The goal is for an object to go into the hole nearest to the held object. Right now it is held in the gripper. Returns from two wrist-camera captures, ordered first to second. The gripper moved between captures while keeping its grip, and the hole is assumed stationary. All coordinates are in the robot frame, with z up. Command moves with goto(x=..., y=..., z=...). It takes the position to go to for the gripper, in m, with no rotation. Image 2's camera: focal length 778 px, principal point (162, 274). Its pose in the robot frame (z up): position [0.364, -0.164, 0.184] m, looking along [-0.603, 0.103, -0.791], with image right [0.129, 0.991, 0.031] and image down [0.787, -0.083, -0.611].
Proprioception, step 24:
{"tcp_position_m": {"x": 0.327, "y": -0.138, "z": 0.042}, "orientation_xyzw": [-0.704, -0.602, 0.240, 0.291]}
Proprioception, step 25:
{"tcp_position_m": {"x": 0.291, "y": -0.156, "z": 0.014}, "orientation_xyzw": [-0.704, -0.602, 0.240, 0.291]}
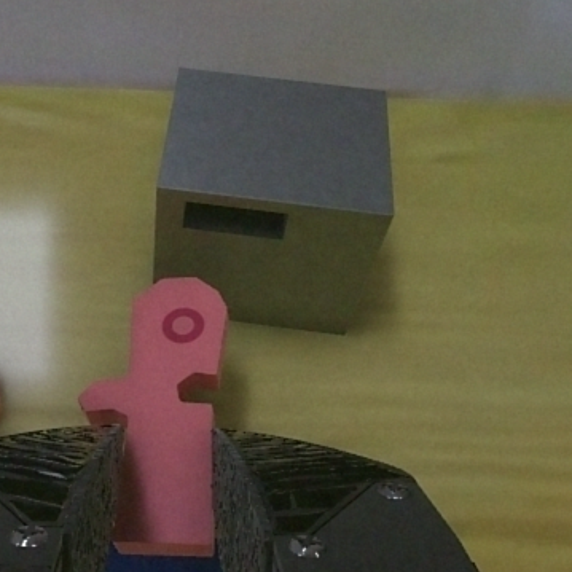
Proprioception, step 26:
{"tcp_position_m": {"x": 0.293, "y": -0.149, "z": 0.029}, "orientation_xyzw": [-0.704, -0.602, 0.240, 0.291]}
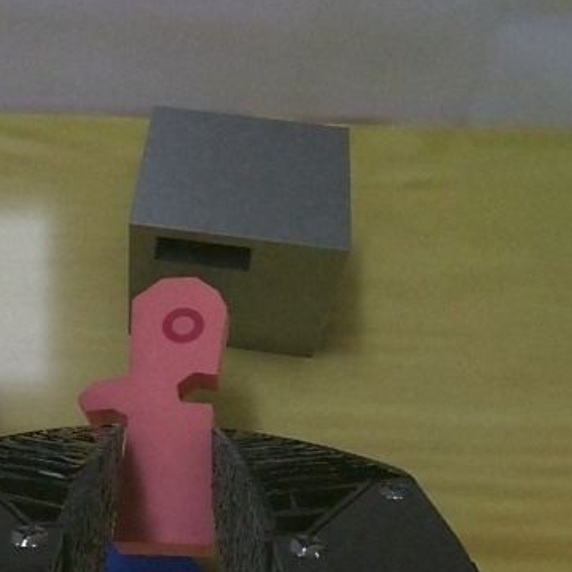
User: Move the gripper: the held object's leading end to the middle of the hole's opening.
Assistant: goto(x=0.281, y=-0.142, z=0.026)

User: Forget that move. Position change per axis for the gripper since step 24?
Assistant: {"x": -0.034, "y": -0.011, "z": -0.013}

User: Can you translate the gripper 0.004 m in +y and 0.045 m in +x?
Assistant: goto(x=0.338, y=-0.145, z=0.029)
